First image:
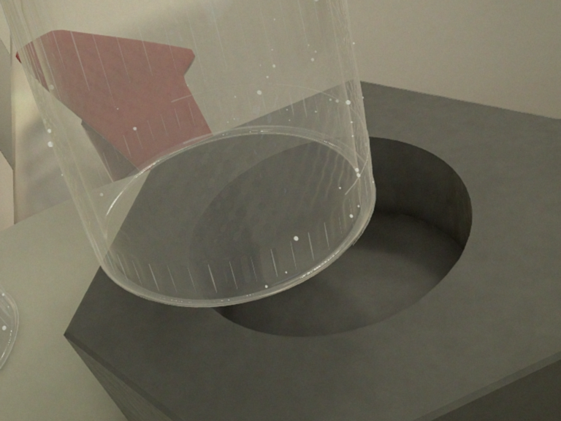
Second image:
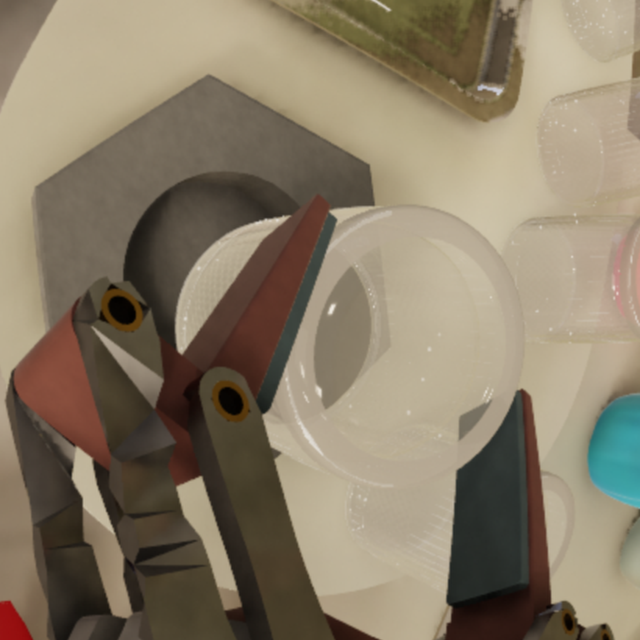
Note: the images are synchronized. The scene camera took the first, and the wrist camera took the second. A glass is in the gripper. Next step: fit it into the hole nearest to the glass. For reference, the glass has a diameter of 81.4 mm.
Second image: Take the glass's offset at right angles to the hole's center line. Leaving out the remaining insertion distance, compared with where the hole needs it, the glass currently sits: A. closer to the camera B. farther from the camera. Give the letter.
B

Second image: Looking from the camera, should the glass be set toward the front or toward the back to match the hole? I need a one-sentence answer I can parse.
It should be set toward the front.

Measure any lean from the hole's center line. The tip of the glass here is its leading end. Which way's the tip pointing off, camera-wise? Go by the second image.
Away from the camera.

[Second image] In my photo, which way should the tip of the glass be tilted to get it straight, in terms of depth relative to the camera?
Toward the camera

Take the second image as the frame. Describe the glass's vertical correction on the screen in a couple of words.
Move it up
